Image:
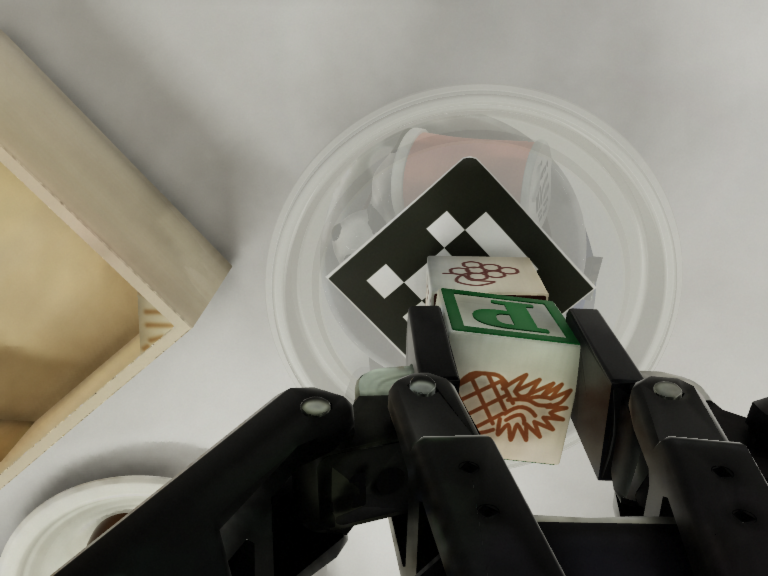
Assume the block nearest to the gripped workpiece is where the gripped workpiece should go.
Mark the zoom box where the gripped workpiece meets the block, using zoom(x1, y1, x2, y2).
zoom(360, 230, 570, 440)
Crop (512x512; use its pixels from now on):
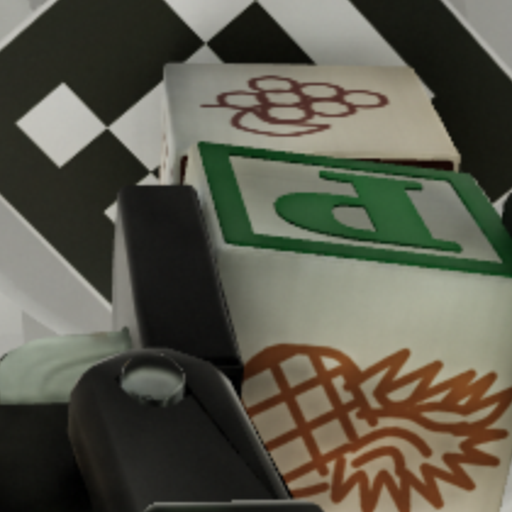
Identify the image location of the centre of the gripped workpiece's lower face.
(308, 287)
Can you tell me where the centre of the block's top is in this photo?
(309, 282)
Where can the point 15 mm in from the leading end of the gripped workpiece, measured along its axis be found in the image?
(331, 348)
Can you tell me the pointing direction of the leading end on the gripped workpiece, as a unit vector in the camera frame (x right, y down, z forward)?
[-0.01, -0.31, 0.95]
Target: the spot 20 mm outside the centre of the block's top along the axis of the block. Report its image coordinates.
(333, 373)
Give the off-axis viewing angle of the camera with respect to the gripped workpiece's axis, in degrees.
24
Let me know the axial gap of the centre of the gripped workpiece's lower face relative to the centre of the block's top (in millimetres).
2.3
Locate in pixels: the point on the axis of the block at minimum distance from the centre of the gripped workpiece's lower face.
(311, 292)
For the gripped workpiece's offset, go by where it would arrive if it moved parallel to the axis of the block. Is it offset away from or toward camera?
Toward
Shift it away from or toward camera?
Away
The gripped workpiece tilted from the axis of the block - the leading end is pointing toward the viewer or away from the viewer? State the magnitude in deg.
2 deg away
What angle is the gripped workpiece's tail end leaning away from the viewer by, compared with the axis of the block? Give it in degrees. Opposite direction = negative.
-2
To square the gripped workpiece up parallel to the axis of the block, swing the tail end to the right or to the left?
Left
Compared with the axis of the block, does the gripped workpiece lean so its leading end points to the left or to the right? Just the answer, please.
Left
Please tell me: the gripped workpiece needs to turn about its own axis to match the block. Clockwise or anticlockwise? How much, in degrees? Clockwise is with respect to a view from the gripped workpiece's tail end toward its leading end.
7 deg anticlockwise
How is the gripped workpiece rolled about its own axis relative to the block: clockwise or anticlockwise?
Clockwise
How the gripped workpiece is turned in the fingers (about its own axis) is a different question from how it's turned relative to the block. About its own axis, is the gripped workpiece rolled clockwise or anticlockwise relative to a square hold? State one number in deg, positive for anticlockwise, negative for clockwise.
-6
